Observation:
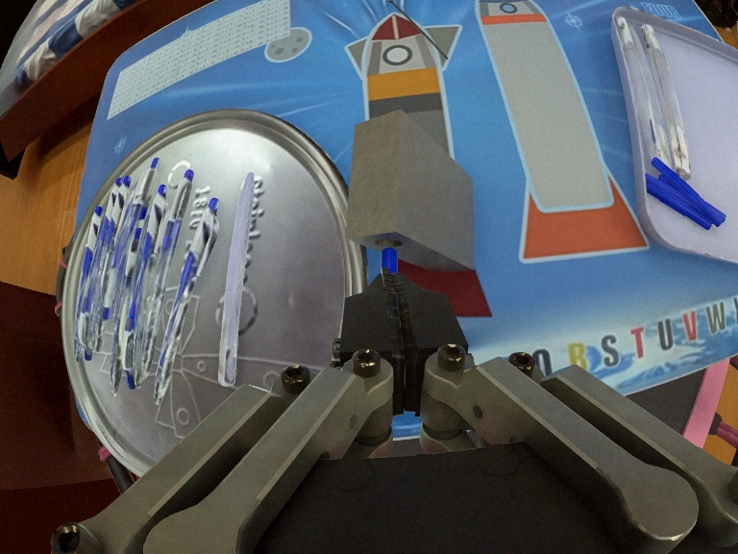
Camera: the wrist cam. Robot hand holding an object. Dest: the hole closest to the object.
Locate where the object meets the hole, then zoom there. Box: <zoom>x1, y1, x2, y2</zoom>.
<zoom>320, 210, 420, 310</zoom>
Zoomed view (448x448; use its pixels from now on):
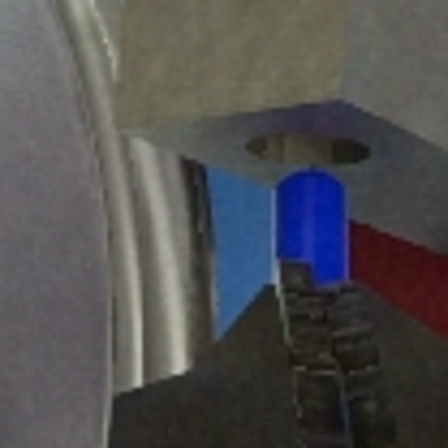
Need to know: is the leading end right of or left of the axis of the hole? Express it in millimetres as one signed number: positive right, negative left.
0.2
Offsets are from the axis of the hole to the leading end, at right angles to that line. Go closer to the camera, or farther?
Closer.
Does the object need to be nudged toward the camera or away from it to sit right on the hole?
Toward it
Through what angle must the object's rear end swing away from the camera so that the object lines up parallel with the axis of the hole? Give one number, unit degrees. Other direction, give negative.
10
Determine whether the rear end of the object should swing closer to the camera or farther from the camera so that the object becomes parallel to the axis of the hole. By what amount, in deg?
10° farther
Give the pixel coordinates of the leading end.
[309, 177]
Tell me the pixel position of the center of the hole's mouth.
[308, 150]
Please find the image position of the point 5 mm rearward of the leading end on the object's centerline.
[310, 233]
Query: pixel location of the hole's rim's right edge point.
[373, 153]
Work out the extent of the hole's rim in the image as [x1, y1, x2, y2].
[245, 133, 371, 166]
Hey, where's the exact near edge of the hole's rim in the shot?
[309, 133]
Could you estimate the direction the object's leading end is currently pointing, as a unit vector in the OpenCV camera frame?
[0.01, -0.94, 0.33]
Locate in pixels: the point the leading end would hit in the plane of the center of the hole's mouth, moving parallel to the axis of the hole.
[310, 156]
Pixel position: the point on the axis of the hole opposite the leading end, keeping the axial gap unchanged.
[307, 171]
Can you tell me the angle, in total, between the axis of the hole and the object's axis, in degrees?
10
